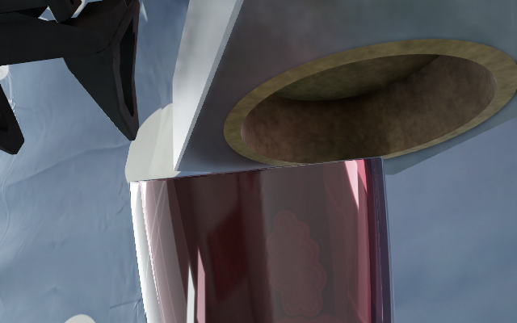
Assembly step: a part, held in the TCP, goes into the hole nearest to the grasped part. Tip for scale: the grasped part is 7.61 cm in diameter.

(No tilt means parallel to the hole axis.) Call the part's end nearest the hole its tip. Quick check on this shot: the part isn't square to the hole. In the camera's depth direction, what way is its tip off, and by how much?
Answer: Toward the camera, 18°
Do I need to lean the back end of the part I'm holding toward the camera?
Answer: Yes.
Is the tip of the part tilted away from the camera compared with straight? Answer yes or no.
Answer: no
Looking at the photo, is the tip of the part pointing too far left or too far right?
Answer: It's pointing too far right.
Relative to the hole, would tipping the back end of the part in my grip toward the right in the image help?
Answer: Yes
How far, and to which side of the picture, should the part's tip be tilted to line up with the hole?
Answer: 2° to the left
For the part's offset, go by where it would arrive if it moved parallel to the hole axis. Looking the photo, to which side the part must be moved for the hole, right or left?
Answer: Right
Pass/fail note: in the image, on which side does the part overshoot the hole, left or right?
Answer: Left
